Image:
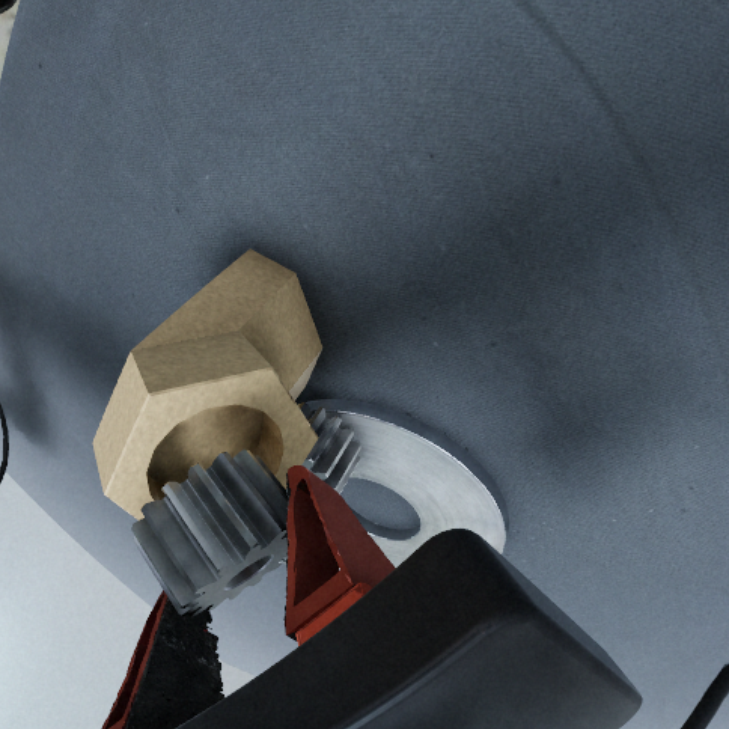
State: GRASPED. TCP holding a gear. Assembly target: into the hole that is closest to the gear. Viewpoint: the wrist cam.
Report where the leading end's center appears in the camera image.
[197, 500]

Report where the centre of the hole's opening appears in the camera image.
[218, 467]

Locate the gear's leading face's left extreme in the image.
[134, 541]

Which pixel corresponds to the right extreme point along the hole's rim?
[282, 434]

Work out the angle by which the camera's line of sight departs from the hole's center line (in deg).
44°

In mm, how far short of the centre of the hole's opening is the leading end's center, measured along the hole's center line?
9 mm

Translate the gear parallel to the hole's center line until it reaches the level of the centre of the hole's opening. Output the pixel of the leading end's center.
[187, 479]

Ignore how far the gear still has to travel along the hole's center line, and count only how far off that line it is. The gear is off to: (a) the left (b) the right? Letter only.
a

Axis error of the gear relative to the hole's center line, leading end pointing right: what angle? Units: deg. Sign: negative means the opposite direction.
-8

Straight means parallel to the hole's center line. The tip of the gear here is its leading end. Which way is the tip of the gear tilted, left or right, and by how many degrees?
Left, 8 degrees

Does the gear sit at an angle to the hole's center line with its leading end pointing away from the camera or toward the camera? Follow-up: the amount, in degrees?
toward, 21°
